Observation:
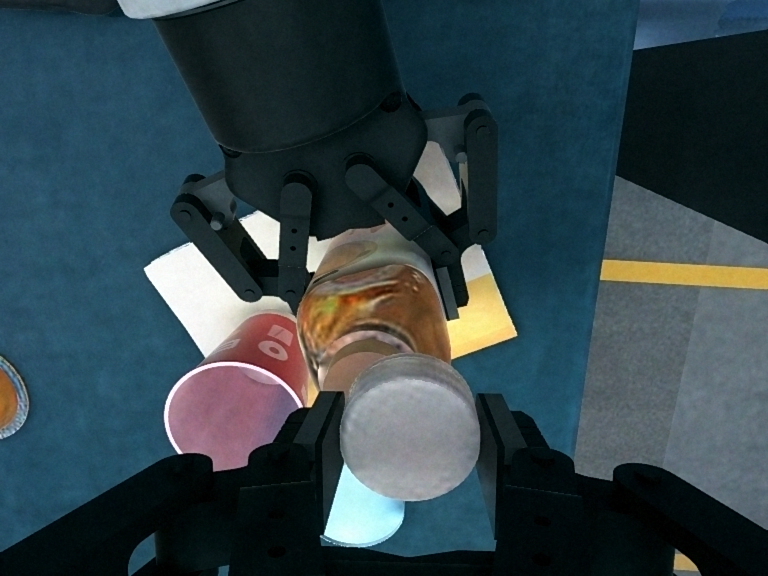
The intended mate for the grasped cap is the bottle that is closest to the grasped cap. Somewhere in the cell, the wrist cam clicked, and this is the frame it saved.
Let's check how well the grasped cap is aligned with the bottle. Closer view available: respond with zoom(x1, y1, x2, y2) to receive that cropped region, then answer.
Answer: zoom(280, 250, 560, 530)
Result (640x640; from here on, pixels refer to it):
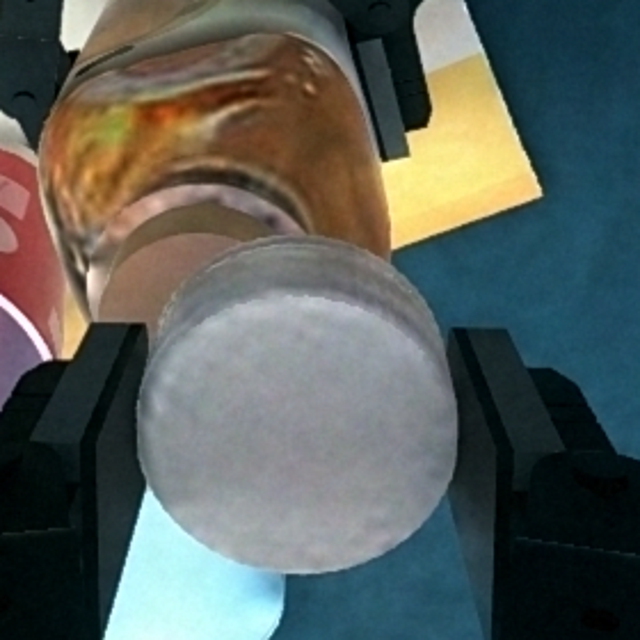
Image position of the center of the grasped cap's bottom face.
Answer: (296, 368)
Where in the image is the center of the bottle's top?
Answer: (201, 327)
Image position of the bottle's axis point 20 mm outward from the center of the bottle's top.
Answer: (189, 406)
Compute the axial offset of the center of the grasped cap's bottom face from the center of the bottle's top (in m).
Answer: 0.024 m
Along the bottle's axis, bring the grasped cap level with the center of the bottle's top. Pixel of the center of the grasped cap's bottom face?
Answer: (297, 275)
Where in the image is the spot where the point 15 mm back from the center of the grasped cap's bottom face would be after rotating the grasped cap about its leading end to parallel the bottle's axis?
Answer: (296, 440)
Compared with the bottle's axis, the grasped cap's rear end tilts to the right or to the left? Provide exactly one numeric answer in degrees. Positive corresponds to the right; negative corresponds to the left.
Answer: 0
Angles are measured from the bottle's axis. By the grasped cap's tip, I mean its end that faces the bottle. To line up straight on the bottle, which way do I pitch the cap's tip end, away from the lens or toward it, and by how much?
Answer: Toward the lens, 4°
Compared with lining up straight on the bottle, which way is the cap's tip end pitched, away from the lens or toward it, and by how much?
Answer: Away from the lens, 4°
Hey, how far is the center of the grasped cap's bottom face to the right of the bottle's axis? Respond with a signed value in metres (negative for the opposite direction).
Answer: 0.014
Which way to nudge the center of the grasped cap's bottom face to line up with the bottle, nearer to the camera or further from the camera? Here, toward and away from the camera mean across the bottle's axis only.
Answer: further
